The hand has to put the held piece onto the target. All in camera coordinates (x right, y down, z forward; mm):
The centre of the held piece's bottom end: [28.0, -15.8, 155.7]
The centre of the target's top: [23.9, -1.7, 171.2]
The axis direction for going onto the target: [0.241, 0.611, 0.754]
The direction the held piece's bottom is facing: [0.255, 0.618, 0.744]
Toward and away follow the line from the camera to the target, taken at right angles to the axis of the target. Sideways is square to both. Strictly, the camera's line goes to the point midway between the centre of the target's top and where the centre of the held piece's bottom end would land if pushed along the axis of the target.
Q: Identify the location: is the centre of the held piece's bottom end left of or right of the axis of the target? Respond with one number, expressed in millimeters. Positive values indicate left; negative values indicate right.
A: -9.1
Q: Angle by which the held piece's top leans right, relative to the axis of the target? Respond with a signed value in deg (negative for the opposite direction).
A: -1
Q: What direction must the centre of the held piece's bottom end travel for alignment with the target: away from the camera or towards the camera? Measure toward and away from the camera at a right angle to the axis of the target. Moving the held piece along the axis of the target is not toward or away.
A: Towards
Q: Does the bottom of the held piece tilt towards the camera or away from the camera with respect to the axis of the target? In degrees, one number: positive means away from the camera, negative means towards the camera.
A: -1
